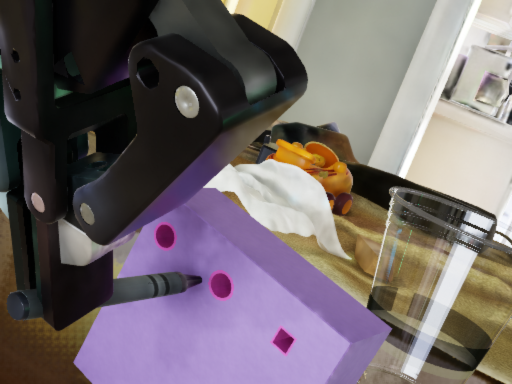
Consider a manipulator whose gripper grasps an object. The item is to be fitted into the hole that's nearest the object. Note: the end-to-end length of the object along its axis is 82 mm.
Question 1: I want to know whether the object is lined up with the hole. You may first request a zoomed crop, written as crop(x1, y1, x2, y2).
crop(130, 220, 240, 330)
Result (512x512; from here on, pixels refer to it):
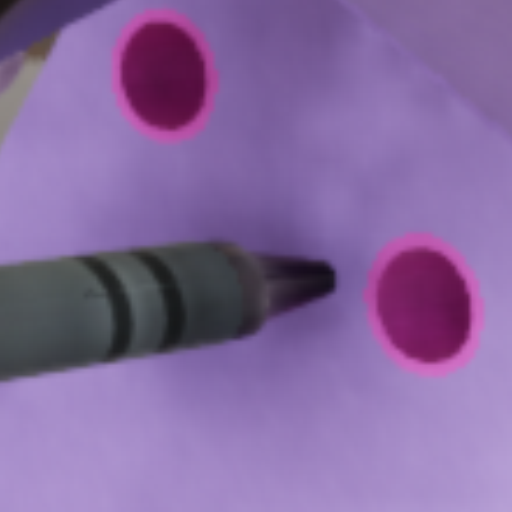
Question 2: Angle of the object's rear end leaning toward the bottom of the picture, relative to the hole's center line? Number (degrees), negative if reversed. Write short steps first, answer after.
Leading end at [327, 277]
30 mm back along its center line: [63, 319]
If it were straight, that would be at [70, 313]
The difference has a component of 5.3 px toward the bottom of the picture
At about 14.36 px/mm, that's 5.3 / 14.36 = 0.4 mm
Its rear end leans asin(0.4 / 30) = 1° that way, so its leading end points toward the top of the picture
Answer: 1
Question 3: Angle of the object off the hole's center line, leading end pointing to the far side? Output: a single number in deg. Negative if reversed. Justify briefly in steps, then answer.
Leading end at [327, 277]
30 mm back along its center line: [63, 319]
If it were straight, that would be at [70, 313]
The difference has a component of 7.4 px to the far side
At about 10.87 px/mm, that's 7.4 / 10.87 = 0.7 mm
Its rear end leans asin(0.7 / 30) = 1° that way, so its leading end points to the near side
Answer: -1
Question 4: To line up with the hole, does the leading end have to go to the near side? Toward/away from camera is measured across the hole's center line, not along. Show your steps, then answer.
Leading end at [327, 277], hole at [423, 306]
Gap along the axis ≈ 0.2 mm
Pushed straight in, it lands at [328, 276]
Its miss has a component of 90.0 px to the far side
Scale that way ≈ 10.54 px/mm
Offset = 90.0 / 10.54 = 8.5 mm
Answer: Yes
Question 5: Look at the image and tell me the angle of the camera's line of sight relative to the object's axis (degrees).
38°
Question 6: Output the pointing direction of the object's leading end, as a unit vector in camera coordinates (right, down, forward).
[0.55, 0.00, 0.83]
